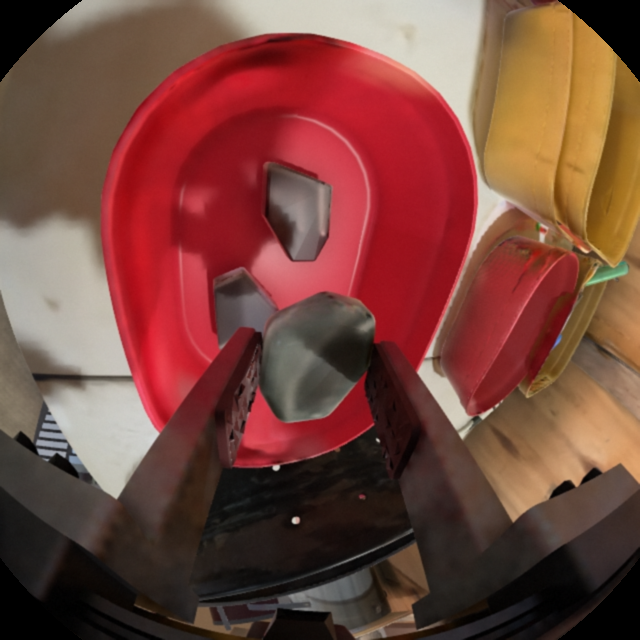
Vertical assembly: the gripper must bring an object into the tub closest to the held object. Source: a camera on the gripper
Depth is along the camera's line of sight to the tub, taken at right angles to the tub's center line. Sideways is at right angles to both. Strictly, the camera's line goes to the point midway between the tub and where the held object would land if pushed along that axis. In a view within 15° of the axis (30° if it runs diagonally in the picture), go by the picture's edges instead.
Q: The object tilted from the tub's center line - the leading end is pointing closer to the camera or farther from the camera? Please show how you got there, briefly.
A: Leading end at [309, 347]
10 mm back along its center line: [315, 364]
If it were straight, that would be at [319, 366]
The difference has a component of 3.3 px closer to the camera
At about 2.11 px/mm, that's 3.3 / 2.11 = 1.6 mm
Its rear end leans asin(1.6 / 10) = 9° that way, so its leading end points farther from the camera
Answer: Farther
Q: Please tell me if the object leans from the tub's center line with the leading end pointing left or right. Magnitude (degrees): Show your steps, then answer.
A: Leading end at [309, 347]
10 mm back along its center line: [315, 364]
If it were straight, that would be at [319, 366]
The difference has a component of 2.4 px left
At about 3.16 px/mm, that's 2.4 / 3.16 = 0.8 mm
Its rear end leans asin(0.8 / 10) = 5° that way, so its leading end points right
Answer: Right, 5°
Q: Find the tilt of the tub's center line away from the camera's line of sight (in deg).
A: 41°
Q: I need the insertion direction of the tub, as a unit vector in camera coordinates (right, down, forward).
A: [-0.35, -0.54, 0.77]
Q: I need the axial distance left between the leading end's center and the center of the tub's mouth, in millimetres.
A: 6.7 mm
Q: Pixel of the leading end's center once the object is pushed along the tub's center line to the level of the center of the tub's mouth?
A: [303, 335]
